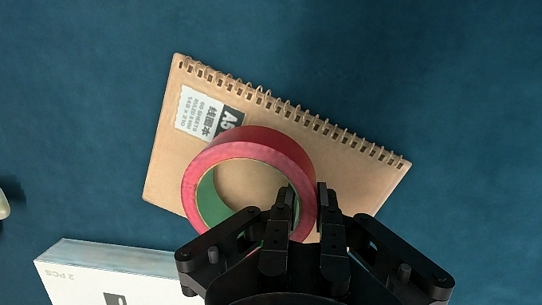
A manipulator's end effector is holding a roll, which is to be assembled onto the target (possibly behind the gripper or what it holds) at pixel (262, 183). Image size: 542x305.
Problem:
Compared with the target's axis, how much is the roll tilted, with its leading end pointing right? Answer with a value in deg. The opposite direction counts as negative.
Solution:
0

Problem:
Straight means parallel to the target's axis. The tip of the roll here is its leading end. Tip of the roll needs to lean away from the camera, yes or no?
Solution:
Yes

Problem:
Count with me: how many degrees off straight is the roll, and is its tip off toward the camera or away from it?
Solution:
3 degrees, toward the camera.

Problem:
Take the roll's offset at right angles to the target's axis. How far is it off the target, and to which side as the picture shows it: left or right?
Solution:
5.6 mm to the left

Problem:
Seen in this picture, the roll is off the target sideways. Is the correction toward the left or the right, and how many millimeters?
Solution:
Toward the right, 5.6 mm

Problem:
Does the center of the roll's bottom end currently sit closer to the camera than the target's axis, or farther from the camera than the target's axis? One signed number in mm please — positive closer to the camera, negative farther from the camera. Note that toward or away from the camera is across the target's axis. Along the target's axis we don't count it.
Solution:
5.4

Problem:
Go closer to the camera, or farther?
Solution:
Farther.

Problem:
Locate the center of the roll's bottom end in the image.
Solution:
[255, 183]

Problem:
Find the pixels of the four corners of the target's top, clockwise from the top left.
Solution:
[174, 49], [417, 162], [326, 280], [139, 200]

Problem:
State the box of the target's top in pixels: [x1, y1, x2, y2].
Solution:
[139, 49, 417, 280]

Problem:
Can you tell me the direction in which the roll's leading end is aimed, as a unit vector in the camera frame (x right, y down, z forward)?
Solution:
[0.15, -0.46, 0.88]

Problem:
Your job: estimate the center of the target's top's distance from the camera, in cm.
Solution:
24.0 cm

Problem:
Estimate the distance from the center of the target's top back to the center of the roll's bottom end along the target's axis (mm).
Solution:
13.5 mm

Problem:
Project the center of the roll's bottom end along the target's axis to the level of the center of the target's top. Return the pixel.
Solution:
[258, 176]

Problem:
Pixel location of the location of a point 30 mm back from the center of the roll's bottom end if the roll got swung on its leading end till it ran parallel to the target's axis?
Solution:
[249, 200]
